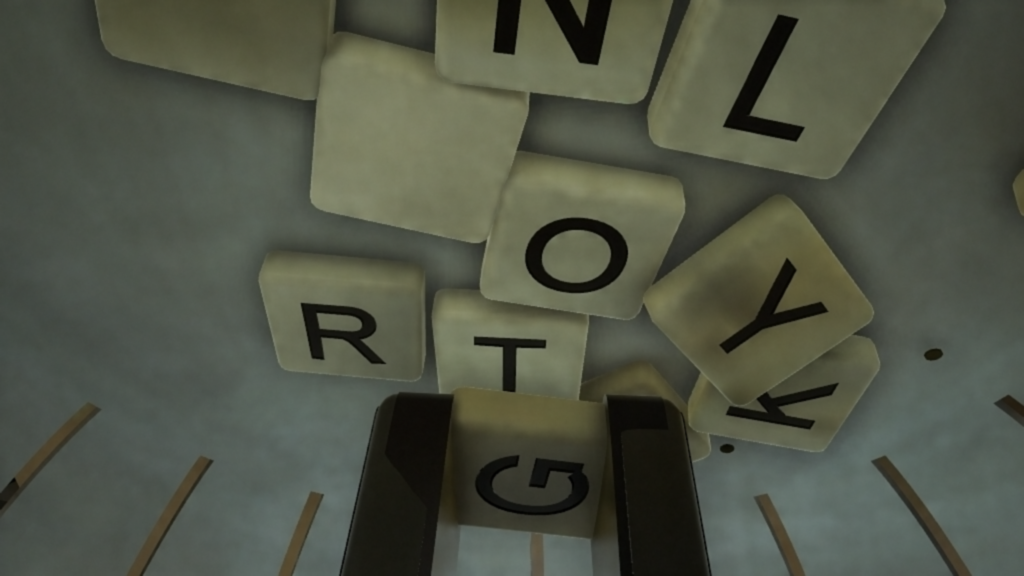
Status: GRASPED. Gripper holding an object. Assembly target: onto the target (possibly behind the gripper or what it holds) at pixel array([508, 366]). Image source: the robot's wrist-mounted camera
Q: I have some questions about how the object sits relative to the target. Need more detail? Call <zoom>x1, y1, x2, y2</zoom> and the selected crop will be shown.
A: <zoom>330, 176, 730, 576</zoom>
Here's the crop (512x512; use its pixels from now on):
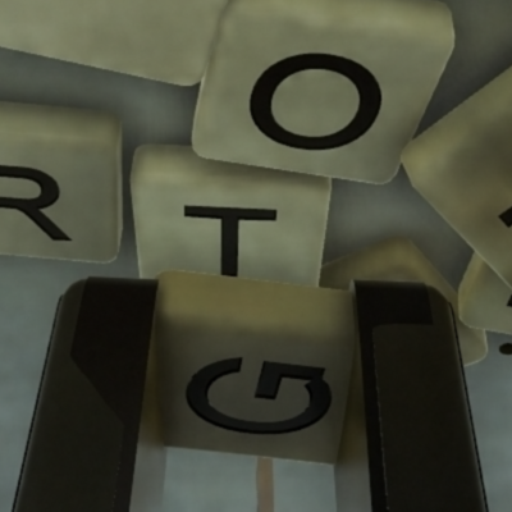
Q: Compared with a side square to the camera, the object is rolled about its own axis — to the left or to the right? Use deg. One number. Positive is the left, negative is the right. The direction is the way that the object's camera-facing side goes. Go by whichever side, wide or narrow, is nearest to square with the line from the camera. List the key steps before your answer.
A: Across its leading end, its midline runs from [145, 336] to [368, 363]
Square to the camera, that would run from [144, 345] to [370, 353]
So it's rolled about 8° to the right
Answer: -8
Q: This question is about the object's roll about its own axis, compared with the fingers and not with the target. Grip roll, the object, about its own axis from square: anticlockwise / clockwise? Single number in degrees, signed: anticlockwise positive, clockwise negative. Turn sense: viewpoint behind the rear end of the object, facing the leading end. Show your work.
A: Across its leading end, its midline runs from [145, 336] to [368, 363]
Square in the fingers, that would run from [144, 345] to [370, 354]
So it's rolled about 7° clockwise
Answer: -7
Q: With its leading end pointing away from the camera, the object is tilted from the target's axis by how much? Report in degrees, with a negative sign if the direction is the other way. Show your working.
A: If it were straight, the object would be seen about 59° from end-on
It's seen about 54° from end-on
Its rear end leans 59 - 54 = 5° nearer to the camera, so its leading end points further from the camera
Answer: 5
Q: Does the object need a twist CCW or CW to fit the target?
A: It needs a 7° twist CCW.
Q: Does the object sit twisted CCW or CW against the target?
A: It sits twisted 7° CW.
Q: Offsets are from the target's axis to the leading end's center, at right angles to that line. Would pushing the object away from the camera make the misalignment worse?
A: No
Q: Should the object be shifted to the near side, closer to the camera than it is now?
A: No
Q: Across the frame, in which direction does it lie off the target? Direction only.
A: right
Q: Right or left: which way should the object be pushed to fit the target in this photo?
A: It should be pushed to the left.
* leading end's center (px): [257, 349]
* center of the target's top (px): [229, 243]
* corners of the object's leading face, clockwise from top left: [154, 262], [396, 292], [344, 423], [137, 399]
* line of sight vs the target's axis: 53°
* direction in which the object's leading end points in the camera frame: [0.04, -0.67, 0.74]
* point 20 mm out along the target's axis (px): [216, 433]
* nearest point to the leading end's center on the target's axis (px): [219, 383]
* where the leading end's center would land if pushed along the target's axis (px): [263, 206]
